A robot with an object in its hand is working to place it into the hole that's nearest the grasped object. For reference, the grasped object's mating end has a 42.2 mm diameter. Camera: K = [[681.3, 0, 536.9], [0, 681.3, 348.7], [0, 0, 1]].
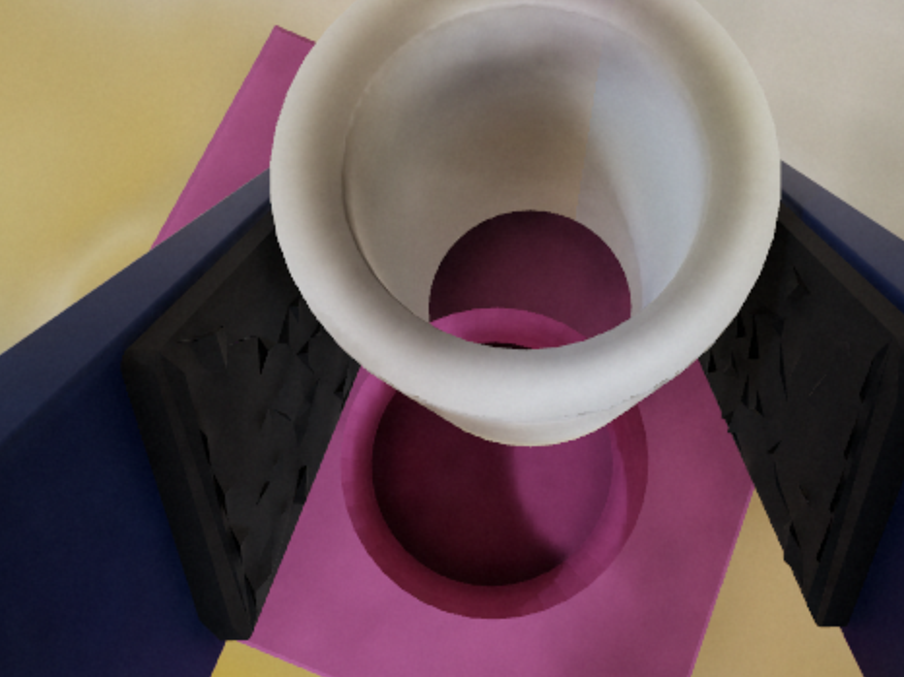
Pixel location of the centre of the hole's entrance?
(497, 457)

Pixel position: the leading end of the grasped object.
(530, 305)

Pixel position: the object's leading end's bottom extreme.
(529, 446)

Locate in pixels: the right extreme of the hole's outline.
(648, 457)

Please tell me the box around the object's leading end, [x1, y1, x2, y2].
[391, 176, 668, 445]

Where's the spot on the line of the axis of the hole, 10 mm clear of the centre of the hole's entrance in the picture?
(498, 455)

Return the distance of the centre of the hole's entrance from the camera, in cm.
10.3 cm

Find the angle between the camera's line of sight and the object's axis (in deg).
14 deg

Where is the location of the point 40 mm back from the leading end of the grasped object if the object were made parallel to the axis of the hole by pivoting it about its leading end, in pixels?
(559, 204)

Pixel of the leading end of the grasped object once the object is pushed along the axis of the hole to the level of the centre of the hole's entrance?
(528, 311)

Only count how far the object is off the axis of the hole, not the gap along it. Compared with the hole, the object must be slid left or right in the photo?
Left

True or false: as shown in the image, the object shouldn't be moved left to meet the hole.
False

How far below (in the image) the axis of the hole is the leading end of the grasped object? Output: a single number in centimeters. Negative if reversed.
-2.3

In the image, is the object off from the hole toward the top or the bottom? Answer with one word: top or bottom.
top

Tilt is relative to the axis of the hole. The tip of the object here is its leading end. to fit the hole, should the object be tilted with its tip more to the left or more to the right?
left

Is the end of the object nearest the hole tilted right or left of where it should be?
right

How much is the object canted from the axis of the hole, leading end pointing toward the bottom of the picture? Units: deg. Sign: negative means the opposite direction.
1
